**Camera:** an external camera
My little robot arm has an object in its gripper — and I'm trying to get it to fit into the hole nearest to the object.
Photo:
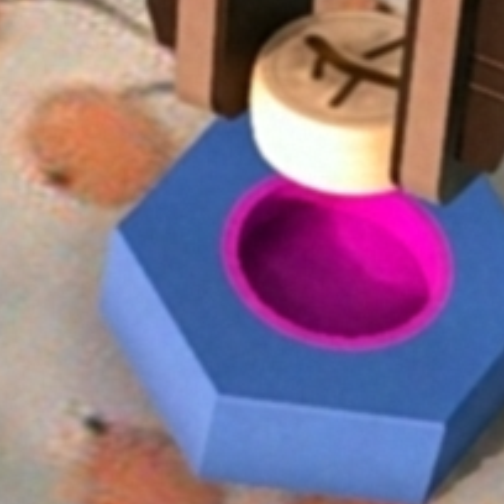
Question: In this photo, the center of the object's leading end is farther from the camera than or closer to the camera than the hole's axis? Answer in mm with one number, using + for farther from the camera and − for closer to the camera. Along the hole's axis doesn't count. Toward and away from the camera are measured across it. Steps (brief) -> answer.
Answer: Lower end at [353, 133], hole at [338, 256]
Gap along the axis ≈ 26.8 mm
Pushed straight in, it lands at [319, 270]
Its miss has a component of 18.1 px closer to the camera
Scale that way ≈ 5.94 px/mm
Offset = 18.1 / 5.94 = 3.0 mm
Final answer: -3.0

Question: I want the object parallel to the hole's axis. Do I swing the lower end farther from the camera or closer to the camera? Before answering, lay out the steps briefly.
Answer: If it were straight, the object would be seen about 42° from end-on
It's seen about 51° from end-on
Its tail end leans 51 - 42 = 9° farther from the camera, so its lower end points closer to the camera
Final answer: farther

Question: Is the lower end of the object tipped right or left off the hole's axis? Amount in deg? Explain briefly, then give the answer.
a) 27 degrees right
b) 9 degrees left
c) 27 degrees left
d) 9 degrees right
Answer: Lower end at [353, 133]
10 mm back along its center line: [355, 68]
If it were straight, that would be at [366, 79]
The difference has a component of 12.8 px left
At about 8.25 px/mm, that's 12.8 / 8.25 = 1.6 mm
Its tail end leans asin(1.6 / 10) = 9° that way, so its lower end points right
Final answer: d

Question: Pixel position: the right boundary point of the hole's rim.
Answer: [436, 281]

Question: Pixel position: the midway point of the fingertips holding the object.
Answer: [351, 74]

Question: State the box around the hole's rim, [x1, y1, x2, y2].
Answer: [237, 178, 438, 336]

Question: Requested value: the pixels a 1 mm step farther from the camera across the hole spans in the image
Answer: 5.9

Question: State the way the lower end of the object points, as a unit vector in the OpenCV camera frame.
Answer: [-0.05, 0.68, 0.73]

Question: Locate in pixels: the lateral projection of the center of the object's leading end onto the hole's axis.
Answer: [372, 119]

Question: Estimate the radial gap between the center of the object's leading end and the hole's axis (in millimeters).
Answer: 3.6 mm
